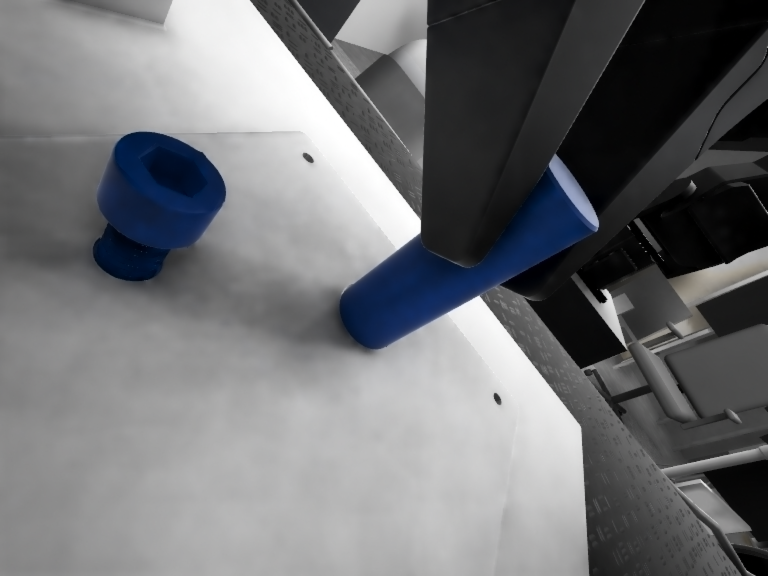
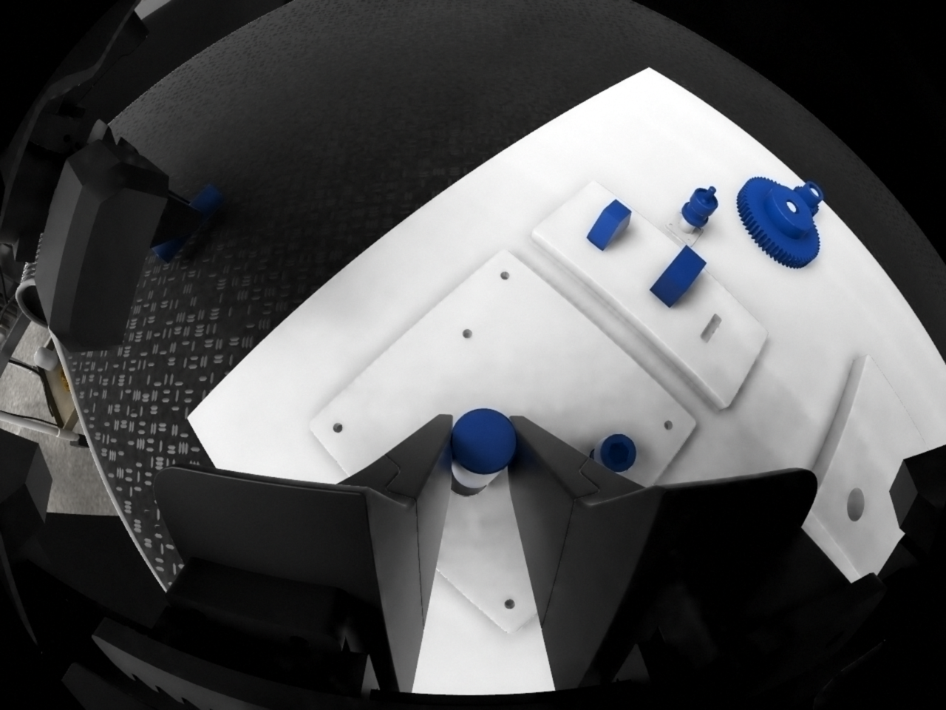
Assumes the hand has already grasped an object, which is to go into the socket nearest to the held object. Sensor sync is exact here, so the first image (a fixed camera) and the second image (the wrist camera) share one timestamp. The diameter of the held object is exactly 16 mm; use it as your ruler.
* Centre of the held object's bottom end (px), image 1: [366, 317]
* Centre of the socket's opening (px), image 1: [369, 314]
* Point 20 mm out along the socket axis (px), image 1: [430, 271]
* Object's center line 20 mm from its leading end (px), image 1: [429, 276]
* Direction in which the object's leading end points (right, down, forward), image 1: [-0.65, 0.45, 0.61]
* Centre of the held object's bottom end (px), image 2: [474, 465]
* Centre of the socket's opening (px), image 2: [466, 472]
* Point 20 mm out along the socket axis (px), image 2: [465, 470]
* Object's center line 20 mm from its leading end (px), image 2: [477, 458]
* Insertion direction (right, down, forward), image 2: [0.00, 0.32, 0.95]
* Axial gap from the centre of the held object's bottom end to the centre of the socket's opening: 2 mm
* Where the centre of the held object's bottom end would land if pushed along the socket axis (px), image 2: [474, 466]
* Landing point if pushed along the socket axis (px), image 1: [362, 320]

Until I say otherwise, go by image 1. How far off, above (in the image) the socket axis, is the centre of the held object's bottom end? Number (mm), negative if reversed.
0

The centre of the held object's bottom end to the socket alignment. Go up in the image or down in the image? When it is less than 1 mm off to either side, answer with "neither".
neither

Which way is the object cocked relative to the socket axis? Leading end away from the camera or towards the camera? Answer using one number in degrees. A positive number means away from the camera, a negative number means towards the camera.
+5

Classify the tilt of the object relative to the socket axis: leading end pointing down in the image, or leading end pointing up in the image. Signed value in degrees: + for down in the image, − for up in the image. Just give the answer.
-2

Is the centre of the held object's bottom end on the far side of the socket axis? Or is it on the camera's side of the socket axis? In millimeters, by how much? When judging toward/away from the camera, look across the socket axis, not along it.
4 mm to the camera's side

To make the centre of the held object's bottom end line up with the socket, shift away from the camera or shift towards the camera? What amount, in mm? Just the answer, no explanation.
4 mm away
